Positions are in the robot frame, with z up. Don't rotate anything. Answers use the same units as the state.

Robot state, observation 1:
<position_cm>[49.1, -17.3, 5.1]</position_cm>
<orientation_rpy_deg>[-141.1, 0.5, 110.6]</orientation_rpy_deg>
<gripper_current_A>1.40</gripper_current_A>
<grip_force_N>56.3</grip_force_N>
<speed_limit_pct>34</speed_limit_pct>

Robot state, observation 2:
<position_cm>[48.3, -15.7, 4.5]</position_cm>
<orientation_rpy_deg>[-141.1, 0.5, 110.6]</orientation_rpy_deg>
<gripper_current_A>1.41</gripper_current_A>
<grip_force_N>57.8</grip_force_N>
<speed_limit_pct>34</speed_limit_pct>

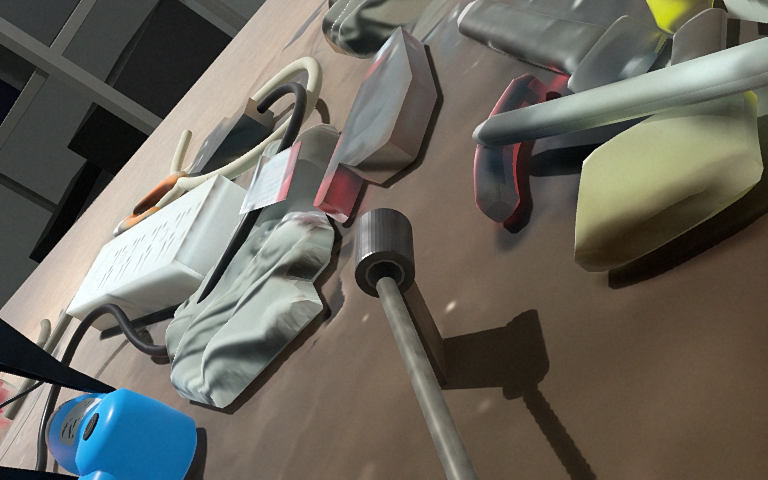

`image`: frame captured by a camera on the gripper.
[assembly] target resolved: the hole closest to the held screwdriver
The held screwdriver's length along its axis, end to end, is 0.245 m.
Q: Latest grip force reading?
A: 57.8 N
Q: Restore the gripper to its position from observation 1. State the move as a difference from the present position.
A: [0.8, -1.6, 0.6]
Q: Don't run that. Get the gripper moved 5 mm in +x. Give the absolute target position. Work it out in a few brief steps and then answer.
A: Now at [48.3, -15.7, 4.5]
Move by [0.5, 0.0, 0.0]
x: 48.3 + 0.5 = 48.8
y: -15.7 + 0.0 = -15.7
z: 4.5 + 0.0 = 4.5
So: [48.8, -15.7, 4.5]
